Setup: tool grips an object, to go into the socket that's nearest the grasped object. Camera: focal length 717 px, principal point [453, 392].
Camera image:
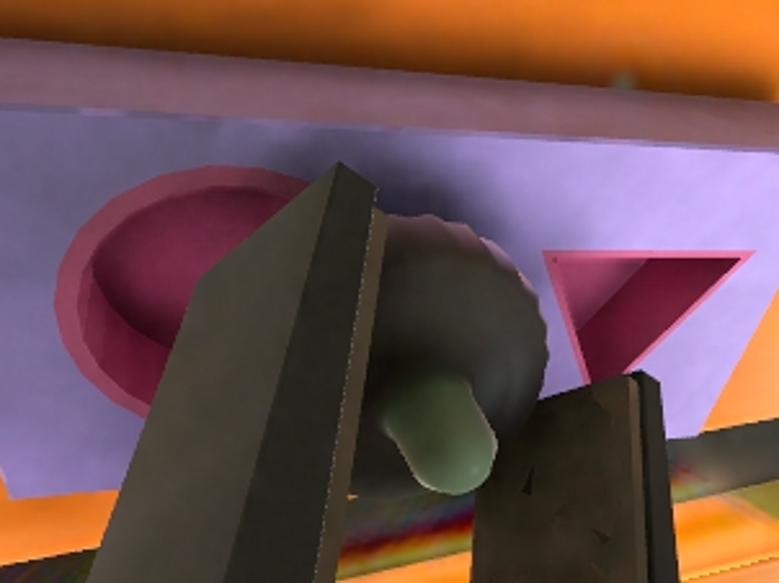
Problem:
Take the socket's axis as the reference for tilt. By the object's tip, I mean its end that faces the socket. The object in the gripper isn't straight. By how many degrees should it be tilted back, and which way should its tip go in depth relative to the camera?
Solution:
7°, tip toward the camera

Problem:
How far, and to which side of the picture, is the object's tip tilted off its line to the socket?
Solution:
5° to the left

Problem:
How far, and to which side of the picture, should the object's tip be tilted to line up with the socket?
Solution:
5° to the right

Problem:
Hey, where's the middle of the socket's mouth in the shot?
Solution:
[239, 319]

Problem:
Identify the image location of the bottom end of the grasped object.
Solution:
[394, 347]

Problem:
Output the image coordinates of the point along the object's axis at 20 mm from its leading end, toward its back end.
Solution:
[448, 444]

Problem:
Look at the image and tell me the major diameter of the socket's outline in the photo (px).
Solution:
306 px

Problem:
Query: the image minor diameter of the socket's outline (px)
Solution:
238 px

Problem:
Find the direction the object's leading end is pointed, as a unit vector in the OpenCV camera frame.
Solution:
[-0.35, -0.55, 0.76]

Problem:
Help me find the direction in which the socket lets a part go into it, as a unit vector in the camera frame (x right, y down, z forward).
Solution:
[-0.27, -0.67, 0.69]

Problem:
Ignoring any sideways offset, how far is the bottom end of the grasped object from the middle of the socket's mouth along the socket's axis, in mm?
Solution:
11.4 mm

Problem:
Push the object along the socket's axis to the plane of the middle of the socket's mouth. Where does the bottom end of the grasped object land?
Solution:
[376, 295]

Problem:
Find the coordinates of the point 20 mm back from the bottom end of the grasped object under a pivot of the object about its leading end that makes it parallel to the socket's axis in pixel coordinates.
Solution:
[434, 464]
